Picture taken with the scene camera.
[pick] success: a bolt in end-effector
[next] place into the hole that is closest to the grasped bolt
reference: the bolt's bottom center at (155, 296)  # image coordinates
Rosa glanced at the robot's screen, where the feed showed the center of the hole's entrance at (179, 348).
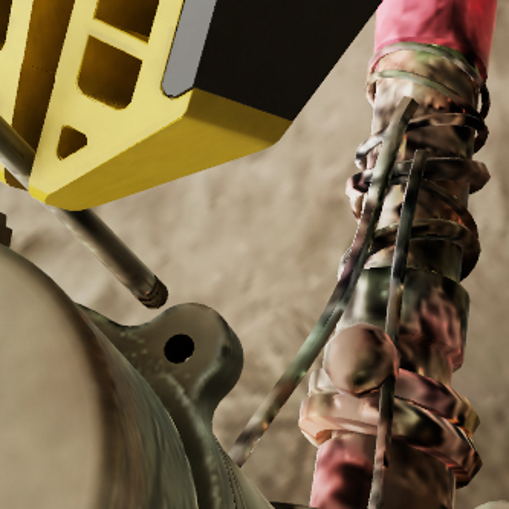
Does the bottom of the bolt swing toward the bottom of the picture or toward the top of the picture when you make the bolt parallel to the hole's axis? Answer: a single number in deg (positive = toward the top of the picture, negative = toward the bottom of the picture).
-2

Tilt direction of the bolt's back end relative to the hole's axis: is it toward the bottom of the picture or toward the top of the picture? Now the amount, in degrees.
Down, 2°

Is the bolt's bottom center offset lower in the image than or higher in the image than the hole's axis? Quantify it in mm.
Higher, 0.4 mm

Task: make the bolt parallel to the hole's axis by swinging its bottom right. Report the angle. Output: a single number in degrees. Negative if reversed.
-2

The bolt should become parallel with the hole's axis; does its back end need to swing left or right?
Right

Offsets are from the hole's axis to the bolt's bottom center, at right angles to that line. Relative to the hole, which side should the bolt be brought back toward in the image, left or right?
Left

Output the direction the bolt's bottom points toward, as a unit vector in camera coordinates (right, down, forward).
[0.36, 0.38, 0.85]

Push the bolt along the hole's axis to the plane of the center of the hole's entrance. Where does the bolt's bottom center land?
(194, 344)

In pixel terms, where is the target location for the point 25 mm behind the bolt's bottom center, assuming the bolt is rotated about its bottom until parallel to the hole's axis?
(109, 240)
